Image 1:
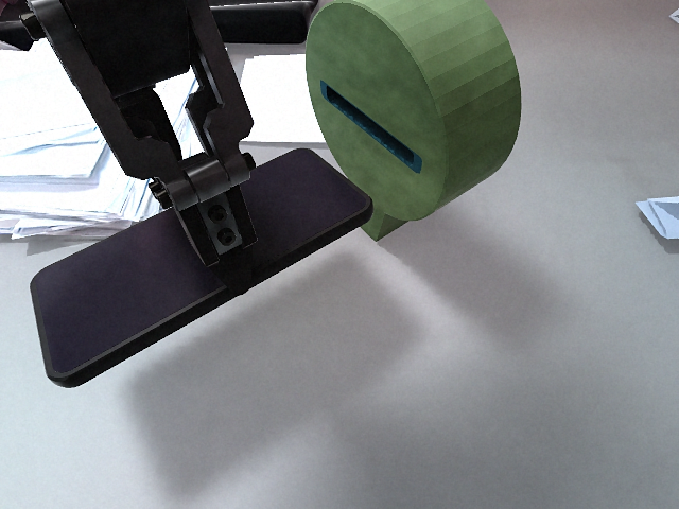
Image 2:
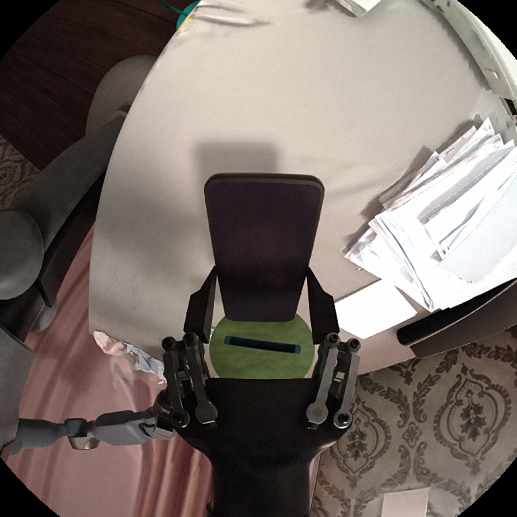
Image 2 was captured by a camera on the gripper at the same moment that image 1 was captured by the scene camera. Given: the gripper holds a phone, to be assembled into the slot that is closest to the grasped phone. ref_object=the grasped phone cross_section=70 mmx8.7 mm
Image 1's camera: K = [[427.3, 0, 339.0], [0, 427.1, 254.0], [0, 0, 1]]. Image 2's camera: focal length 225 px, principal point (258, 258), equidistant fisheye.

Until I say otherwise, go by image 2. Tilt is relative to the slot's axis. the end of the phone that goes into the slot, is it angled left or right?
left
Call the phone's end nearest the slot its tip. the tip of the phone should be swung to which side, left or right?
right
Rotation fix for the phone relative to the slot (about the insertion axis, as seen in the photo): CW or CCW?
CW
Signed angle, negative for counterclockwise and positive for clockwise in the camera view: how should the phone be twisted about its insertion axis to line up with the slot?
8.6°
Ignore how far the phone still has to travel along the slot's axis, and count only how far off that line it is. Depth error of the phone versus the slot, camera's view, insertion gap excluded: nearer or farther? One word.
farther
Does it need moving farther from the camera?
No.
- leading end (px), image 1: (340, 176)
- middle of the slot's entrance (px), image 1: (366, 123)
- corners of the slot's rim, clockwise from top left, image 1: (325, 84), (414, 153), (412, 168), (327, 99)
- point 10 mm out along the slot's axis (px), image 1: (350, 132)
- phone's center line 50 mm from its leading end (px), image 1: (256, 219)
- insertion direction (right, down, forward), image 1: [0.80, -0.50, 0.32]
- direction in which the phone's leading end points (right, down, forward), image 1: [0.82, -0.48, 0.31]
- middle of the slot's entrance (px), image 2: (262, 345)
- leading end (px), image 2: (259, 318)
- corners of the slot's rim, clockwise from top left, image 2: (230, 336), (295, 344), (295, 352), (228, 344)
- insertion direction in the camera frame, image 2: [0.01, 0.72, 0.70]
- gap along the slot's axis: 21.3 mm
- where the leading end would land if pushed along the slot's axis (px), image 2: (260, 328)
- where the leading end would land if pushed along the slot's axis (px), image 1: (372, 158)
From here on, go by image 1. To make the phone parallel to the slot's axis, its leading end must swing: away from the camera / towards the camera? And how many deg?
away, 0.9°
